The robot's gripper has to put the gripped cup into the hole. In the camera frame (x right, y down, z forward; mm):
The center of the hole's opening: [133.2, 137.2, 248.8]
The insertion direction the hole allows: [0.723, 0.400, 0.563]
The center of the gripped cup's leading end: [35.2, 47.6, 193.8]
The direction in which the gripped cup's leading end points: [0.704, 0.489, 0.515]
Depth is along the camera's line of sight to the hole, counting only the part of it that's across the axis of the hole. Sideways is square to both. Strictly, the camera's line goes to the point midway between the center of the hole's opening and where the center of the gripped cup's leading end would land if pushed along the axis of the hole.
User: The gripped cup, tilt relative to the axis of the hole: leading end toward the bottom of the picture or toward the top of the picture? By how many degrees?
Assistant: 5.7° down

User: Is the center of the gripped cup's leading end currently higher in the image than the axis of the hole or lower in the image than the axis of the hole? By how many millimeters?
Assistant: 38.2 mm higher

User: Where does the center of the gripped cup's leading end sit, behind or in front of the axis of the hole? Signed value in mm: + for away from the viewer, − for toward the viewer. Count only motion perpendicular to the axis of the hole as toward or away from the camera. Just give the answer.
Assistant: 15.7

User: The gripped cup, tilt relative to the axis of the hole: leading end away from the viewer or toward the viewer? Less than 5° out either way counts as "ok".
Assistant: ok
